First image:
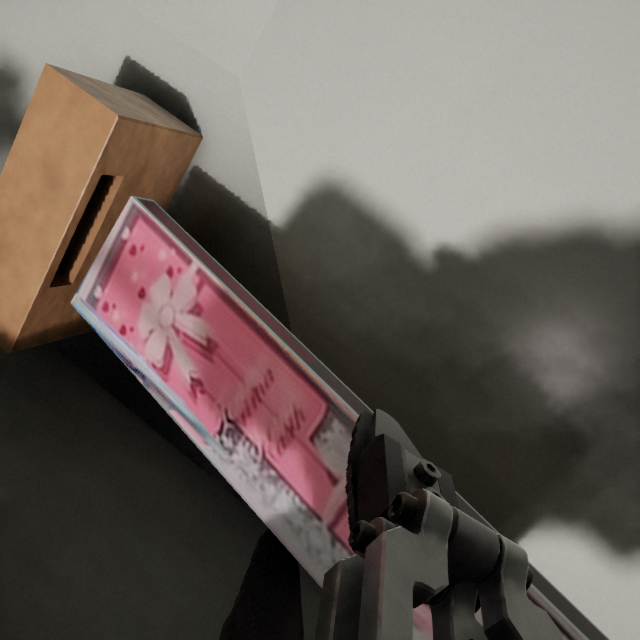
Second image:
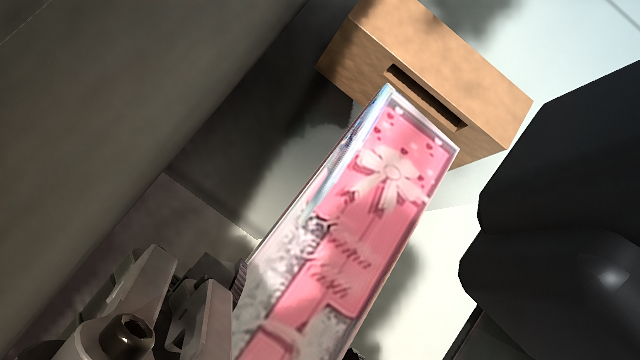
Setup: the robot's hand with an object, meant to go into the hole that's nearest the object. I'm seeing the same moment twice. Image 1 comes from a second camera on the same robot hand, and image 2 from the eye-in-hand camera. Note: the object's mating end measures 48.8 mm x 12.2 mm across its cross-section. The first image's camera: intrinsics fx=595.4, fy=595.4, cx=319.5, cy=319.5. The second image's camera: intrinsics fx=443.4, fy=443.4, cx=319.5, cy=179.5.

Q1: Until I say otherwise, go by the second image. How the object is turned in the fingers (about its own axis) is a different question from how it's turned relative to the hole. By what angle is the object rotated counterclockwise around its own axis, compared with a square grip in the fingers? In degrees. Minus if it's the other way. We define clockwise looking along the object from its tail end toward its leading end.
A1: -2

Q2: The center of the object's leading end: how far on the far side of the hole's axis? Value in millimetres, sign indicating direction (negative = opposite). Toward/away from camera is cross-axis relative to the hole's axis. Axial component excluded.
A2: -3

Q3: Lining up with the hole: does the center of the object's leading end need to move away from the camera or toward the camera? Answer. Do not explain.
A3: Away

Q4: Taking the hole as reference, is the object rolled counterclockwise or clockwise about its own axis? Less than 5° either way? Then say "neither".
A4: neither

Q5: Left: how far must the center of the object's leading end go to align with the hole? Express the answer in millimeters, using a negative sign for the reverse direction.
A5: 3

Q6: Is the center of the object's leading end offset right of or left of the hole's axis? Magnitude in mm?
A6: Right, 3 mm

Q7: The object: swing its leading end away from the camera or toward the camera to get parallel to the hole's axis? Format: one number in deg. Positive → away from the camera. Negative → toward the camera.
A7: -11

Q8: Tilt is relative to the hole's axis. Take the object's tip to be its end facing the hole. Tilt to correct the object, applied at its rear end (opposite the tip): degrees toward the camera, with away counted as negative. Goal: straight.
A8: -11°
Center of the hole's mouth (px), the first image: (86, 232)
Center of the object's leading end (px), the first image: (110, 251)
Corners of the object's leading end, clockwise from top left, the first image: (130, 194), (153, 199), (93, 302), (69, 302)
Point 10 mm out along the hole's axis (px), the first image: (105, 247)
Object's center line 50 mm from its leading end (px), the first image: (196, 341)
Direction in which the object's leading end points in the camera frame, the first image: [-0.69, -0.65, 0.31]
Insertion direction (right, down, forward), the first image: [-0.79, -0.59, 0.17]
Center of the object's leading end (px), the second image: (417, 120)
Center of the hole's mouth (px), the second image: (424, 99)
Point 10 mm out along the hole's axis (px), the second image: (415, 113)
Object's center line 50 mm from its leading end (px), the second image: (370, 191)
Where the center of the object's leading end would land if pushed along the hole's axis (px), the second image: (431, 98)
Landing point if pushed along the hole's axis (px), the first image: (81, 228)

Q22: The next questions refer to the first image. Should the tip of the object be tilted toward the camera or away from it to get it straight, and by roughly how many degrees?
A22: Toward the camera, 8°
